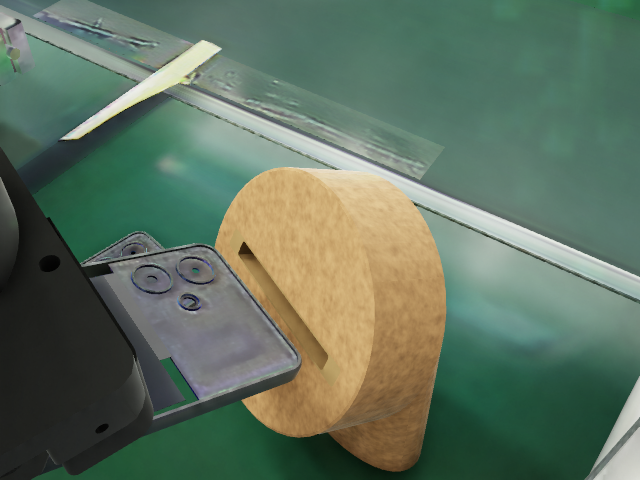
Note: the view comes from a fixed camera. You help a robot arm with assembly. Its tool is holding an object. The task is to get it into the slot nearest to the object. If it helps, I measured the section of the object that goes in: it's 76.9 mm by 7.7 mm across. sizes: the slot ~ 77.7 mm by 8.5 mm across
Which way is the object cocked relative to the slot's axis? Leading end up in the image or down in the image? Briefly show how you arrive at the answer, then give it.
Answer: Leading end at (255, 304)
50 mm back along its center line: (149, 334)
If it were straight, that would be at (146, 314)
The difference has a component of 20.6 px down in the image
At about 2.68 px/mm, that's 20.6 / 2.68 = 7.7 mm
Its back end leans asin(7.7 / 50) = 9° that way, so its leading end points up in the image
=> Up

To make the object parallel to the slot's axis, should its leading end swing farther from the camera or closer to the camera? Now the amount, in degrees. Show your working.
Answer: If it were straight, the object would be seen about 55° from end-on
It's seen about 55° from end-on
Its back end leans 55 - 55 = 0°
=> 0°

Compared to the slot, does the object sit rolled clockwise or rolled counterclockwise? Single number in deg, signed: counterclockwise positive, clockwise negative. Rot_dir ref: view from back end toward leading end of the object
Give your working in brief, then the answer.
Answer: Across its leading end, its midline runs from (213, 250) to (302, 363)
Matched to the slot, that would run from (212, 253) to (304, 360)
So it's rolled about 3° clockwise
=> -3

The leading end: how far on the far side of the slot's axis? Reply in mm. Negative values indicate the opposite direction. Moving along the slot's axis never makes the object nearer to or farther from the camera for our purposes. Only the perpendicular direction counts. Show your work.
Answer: Leading end at (255, 304), slot at (279, 301)
Gap along the axis ≈ 19.6 mm
Pushed straight in, it lands at (292, 300)
Its miss has a component of 12.6 px closer to the camera
Scale that way ≈ 1.38 px/mm
Offset = 12.6 / 1.38 = 9.1 mm
=> -9.1

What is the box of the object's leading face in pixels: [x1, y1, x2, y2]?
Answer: [211, 244, 305, 369]

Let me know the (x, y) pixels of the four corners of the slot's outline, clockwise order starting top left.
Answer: (243, 240), (329, 356), (321, 371), (237, 254)

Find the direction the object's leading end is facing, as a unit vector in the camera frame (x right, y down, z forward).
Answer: [0.74, -0.17, 0.65]
